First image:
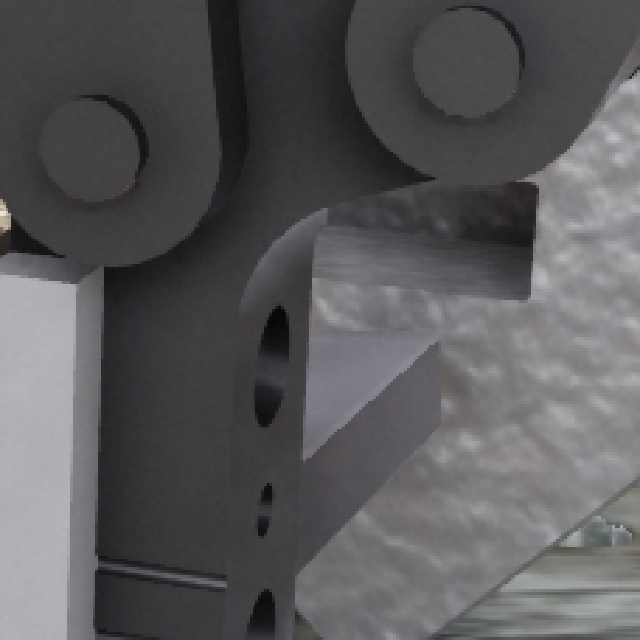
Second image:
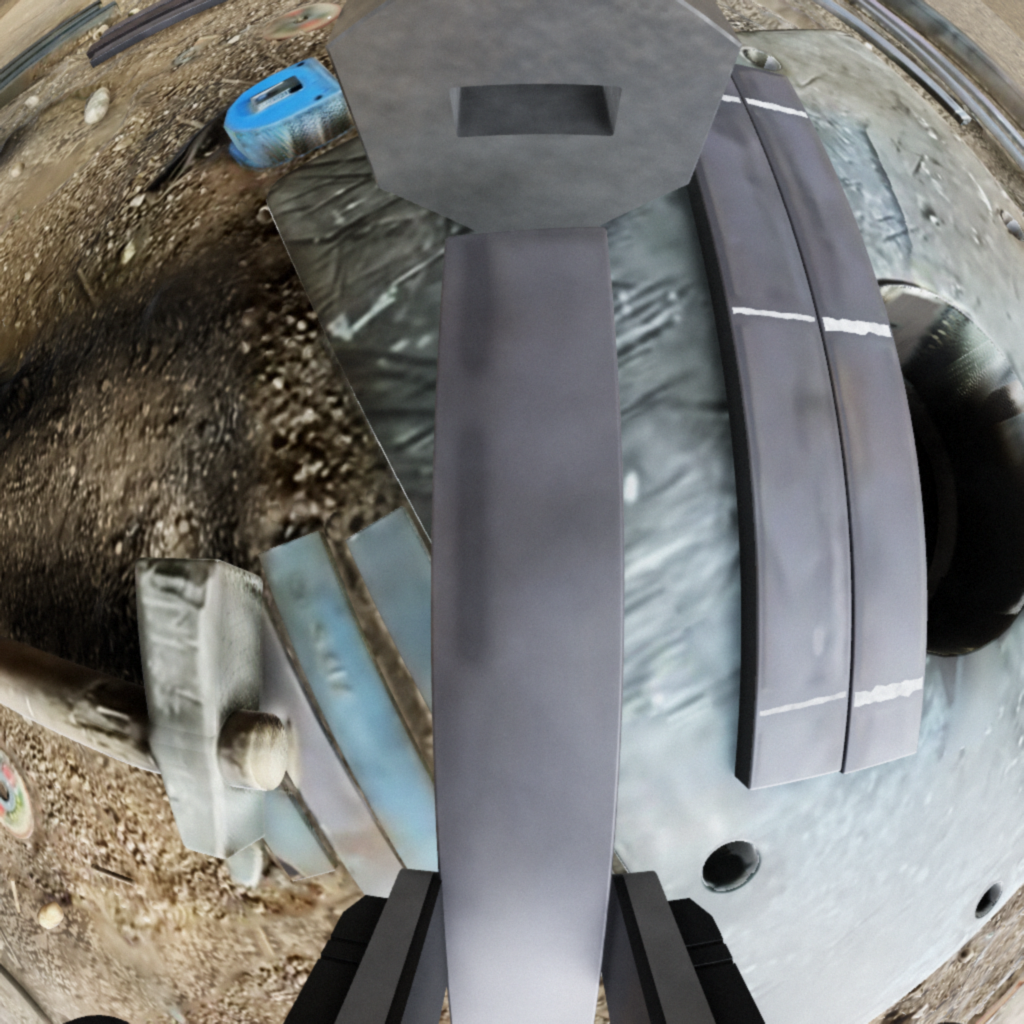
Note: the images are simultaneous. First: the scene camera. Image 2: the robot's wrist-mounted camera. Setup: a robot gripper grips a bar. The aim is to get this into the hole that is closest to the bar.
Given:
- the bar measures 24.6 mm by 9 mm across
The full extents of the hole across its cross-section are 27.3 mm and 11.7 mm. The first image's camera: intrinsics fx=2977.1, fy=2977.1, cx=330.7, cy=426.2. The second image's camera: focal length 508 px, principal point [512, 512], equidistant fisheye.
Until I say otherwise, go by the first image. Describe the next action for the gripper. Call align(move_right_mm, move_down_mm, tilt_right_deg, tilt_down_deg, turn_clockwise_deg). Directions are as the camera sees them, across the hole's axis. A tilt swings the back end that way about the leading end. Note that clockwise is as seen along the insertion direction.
align(2.8, -9.9, 1, 0, 6)

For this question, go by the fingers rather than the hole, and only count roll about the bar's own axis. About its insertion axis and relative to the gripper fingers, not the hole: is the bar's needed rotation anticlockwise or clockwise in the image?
clockwise

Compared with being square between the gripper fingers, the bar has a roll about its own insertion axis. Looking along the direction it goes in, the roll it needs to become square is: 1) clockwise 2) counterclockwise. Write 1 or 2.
1
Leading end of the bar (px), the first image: [310, 376]
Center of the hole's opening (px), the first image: [396, 228]
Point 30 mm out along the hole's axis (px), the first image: [321, 284]
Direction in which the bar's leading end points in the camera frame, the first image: [0.26, -0.23, 0.94]
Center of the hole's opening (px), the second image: [535, 110]
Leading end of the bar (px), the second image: [527, 244]
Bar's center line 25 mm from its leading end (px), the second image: [528, 388]
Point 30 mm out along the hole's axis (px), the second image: [545, 242]
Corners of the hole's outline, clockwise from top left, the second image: [448, 88], [622, 86], [613, 136], [456, 137]
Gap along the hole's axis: 22.7 mm
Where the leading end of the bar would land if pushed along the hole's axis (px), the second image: [523, 151]
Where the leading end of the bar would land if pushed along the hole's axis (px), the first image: [367, 327]
